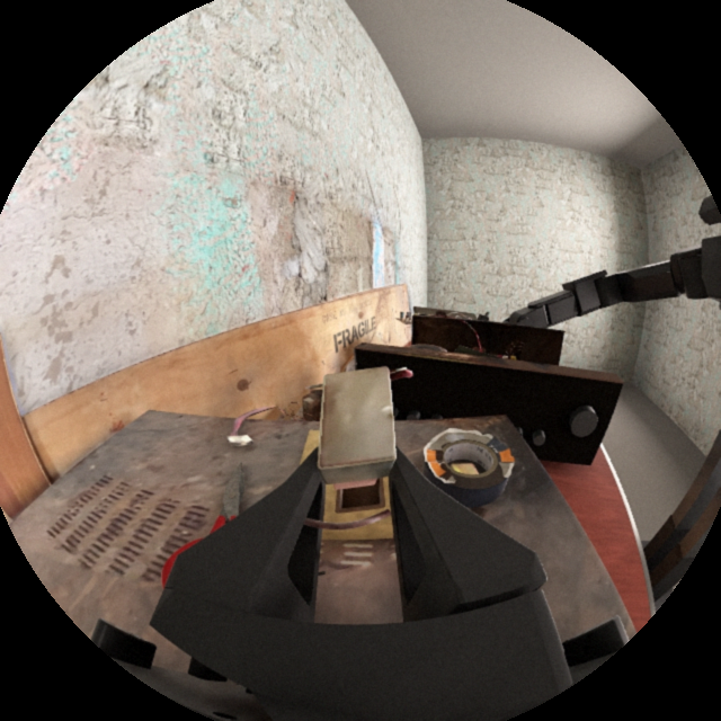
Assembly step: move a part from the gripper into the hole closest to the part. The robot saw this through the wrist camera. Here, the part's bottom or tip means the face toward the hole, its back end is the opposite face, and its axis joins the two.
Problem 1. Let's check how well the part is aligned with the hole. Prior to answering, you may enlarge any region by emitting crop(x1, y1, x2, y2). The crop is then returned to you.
crop(220, 270, 490, 540)
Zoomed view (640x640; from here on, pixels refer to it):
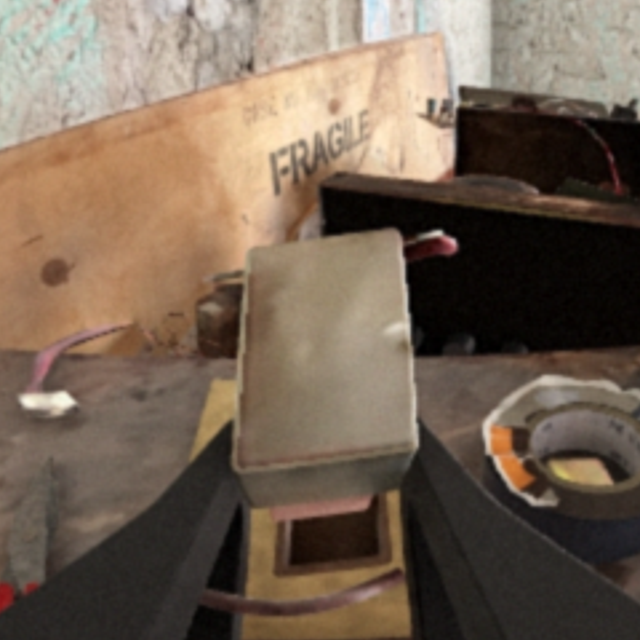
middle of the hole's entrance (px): [333, 506]
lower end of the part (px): [320, 440]
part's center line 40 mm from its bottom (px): [314, 368]
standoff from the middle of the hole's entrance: 24.6 mm
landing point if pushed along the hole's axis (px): [324, 515]
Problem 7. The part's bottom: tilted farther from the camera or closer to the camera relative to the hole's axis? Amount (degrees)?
farther, 34 deg
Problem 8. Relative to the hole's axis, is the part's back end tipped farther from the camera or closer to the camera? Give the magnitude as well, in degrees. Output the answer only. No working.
closer, 34 deg
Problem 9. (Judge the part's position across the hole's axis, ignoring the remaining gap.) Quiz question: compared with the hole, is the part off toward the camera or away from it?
Toward it
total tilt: 34 deg
